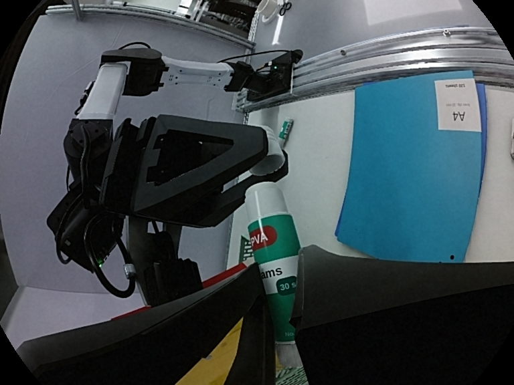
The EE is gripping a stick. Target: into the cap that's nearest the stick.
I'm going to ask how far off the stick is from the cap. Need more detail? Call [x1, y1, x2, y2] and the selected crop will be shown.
[160, 110, 380, 330]
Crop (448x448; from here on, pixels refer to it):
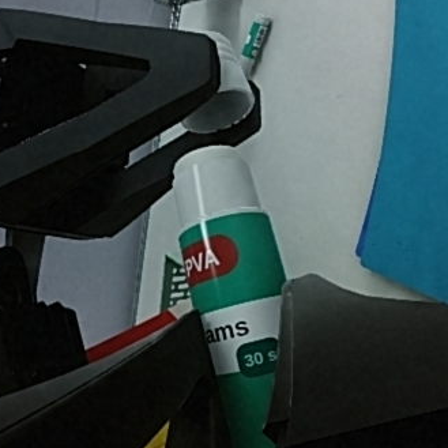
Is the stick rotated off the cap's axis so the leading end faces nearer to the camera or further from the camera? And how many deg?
further, 1 degree
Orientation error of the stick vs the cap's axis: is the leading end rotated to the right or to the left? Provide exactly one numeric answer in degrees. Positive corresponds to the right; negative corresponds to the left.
4
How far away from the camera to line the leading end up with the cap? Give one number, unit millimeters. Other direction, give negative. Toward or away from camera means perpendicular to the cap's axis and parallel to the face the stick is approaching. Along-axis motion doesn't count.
6.4
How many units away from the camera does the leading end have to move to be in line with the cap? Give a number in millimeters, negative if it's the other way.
6.4
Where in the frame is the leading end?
(207,161)
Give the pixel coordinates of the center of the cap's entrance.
(218,111)
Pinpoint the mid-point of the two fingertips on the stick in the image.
(250,328)
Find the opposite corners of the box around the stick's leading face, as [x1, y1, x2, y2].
[172, 143, 241, 177]
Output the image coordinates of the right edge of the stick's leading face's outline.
(241,152)
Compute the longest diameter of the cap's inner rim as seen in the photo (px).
69 px
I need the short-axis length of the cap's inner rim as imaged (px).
36 px
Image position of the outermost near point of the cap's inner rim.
(212,93)
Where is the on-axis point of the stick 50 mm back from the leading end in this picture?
(263,390)
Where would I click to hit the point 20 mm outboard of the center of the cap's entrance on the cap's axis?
(243,181)
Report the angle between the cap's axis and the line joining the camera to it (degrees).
59 degrees
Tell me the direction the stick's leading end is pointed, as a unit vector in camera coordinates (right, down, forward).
[-0.21, -0.88, 0.43]
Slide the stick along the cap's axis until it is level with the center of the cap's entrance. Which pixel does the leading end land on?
(189,107)
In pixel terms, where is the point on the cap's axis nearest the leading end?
(237,163)
